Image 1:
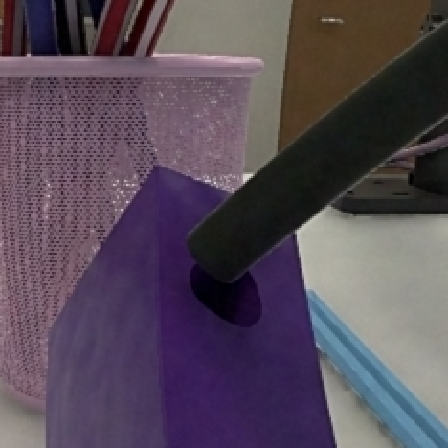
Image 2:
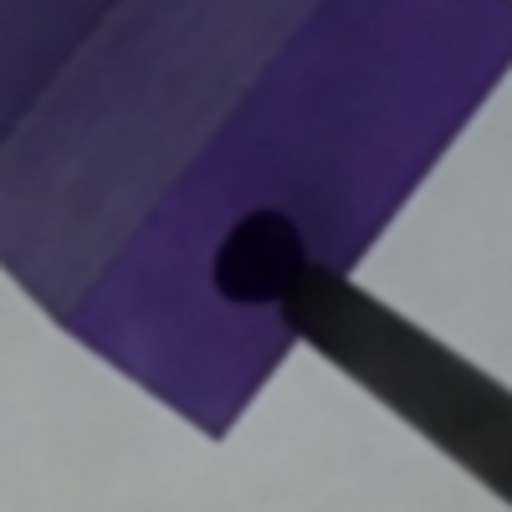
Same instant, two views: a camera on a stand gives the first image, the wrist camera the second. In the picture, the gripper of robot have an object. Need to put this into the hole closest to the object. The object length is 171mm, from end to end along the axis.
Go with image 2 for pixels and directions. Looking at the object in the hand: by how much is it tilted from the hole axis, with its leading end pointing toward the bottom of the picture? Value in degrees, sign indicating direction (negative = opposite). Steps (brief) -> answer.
Leading end at [315, 301]
30 mm back along its center line: [426, 383]
If it were straight, that would be at [459, 410]
The difference has a component of 32.4 px toward the top of the picture
At about 11.09 px/mm, that's 32.4 / 11.09 = 2.9 mm
Its back end leans asin(2.9 / 30) = 6° that way, so its leading end points toward the bottom of the picture
Final answer: +6
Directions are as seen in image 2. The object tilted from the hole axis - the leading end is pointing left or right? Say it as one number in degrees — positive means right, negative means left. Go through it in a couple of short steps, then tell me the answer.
Leading end at [315, 301]
30 mm back along its center line: [426, 383]
If it were straight, that would be at [459, 410]
The difference has a component of 32.5 px left
At about 10.74 px/mm, that's 32.5 / 10.74 = 3.0 mm
Its back end leans asin(3.0 / 30) = 6° that way, so its leading end points right
Final answer: +6
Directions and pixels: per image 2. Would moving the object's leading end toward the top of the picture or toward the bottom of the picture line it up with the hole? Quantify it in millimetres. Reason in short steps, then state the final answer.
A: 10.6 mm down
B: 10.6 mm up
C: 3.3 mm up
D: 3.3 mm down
Leading end at [315, 301], hole at [261, 259]
Gap along the axis ≈ 4.9 mm
Pushed straight in, it lands at [294, 285]
Its miss has a component of 31.6 px toward the bottom of the picture
Scale that way ≈ 9.68 px/mm
Offset = 31.6 / 9.68 = 3.3 mm
Final answer: C
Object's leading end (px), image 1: [213, 253]
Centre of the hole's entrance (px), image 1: [228, 289]
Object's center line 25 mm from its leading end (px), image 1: [387, 111]
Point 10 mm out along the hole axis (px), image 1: [276, 237]
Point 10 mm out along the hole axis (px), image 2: [302, 291]
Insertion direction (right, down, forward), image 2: [-0.45, -0.21, 0.87]
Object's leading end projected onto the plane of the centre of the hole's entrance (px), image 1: [192, 278]
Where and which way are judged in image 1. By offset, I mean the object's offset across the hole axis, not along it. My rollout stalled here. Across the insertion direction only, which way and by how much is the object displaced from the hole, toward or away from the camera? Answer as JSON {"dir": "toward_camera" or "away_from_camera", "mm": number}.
{"dir": "toward_camera", "mm": 2.8}
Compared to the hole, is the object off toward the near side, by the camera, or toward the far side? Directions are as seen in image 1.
Toward the near side, 2.8 mm.
